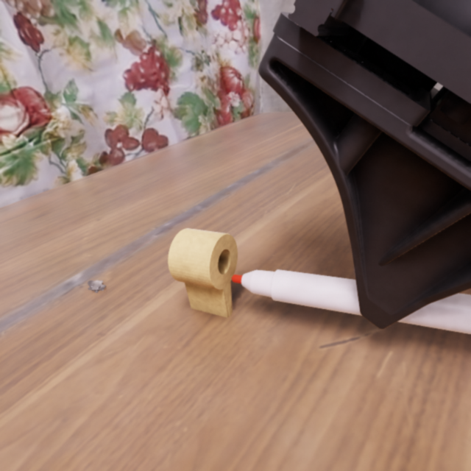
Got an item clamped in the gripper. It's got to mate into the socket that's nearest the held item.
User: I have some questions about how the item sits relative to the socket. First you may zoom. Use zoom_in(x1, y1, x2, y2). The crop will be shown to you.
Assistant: zoom_in(190, 230, 300, 340)
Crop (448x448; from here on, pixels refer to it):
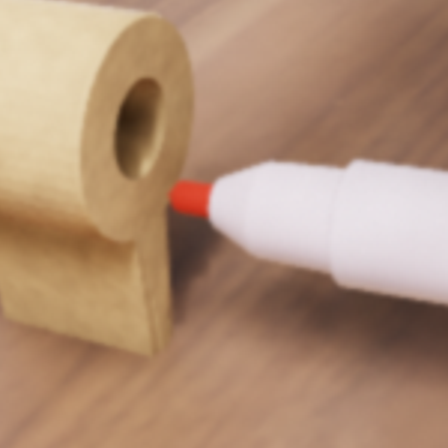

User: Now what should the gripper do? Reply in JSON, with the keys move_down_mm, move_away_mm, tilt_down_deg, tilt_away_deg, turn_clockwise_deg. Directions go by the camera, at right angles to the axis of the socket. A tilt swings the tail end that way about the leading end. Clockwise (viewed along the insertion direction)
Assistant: {"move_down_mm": -8.2, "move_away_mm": -5.1, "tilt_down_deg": 2, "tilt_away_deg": -1, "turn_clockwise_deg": 0}
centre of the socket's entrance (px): (140, 128)
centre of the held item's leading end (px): (166, 194)
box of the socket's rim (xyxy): [114, 76, 166, 180]
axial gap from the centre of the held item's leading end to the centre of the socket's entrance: 3 mm
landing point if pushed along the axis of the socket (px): (146, 190)
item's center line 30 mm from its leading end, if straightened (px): (368, 234)
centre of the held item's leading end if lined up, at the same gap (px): (161, 132)
